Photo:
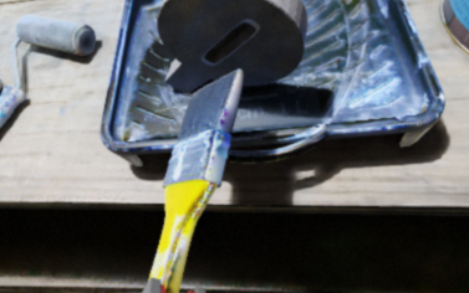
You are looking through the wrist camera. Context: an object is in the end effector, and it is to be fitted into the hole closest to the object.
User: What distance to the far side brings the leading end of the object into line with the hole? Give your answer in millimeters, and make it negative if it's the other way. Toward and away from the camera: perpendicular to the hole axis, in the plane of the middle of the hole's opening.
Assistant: -8.6
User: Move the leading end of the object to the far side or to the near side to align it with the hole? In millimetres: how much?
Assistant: 8.6 mm to the near side
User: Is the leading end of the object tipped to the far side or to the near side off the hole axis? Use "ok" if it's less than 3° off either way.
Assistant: ok
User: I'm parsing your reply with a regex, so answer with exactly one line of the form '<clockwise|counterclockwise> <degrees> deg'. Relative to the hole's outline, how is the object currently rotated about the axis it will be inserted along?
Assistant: clockwise 6.9 deg
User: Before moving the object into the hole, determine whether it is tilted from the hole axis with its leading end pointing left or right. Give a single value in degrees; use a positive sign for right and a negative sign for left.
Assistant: -1.1
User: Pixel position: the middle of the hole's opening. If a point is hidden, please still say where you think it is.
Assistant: [227, 45]
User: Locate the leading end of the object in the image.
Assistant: [216, 82]
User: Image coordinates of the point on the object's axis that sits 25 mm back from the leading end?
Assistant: [207, 117]
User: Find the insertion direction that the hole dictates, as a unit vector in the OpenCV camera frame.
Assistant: [0.24, -0.85, 0.47]
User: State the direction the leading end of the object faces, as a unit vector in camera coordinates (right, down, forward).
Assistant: [0.21, -0.85, 0.49]
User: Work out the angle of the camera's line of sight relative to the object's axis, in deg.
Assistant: 57.6
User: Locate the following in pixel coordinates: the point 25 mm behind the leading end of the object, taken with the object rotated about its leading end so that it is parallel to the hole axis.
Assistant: [206, 117]
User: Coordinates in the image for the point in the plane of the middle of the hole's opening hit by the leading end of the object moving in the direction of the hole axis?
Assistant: [225, 52]
